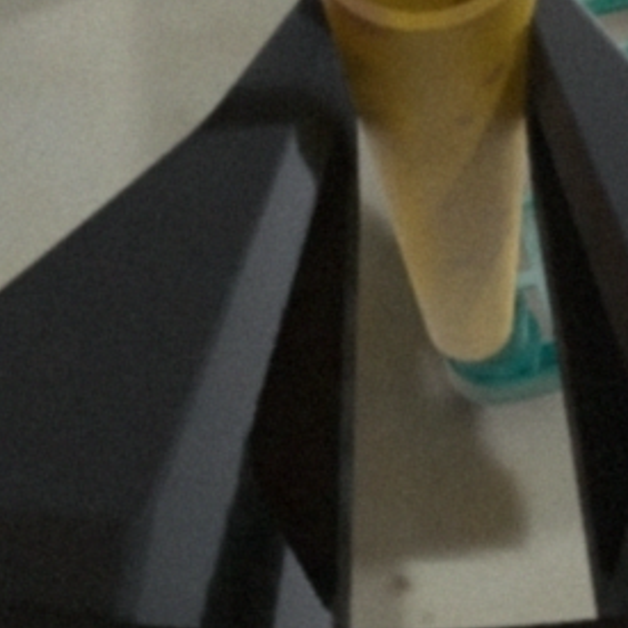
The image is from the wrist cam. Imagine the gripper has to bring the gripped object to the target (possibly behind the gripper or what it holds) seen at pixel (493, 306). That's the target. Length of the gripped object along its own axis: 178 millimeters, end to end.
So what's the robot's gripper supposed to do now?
Swing the gripped object's back end 10 deg to the far side, pivoting on its lower end. Shift the gripped object 5.8 mm right and 5.3 mm to the far side. Then push it straight on.
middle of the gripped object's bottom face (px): (469, 321)
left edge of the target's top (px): (460, 308)
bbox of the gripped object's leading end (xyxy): [427, 281, 512, 361]
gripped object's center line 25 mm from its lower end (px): (467, 300)
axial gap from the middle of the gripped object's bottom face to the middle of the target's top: 4.8 mm
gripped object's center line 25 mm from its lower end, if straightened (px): (465, 280)
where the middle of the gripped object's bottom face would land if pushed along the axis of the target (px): (470, 328)
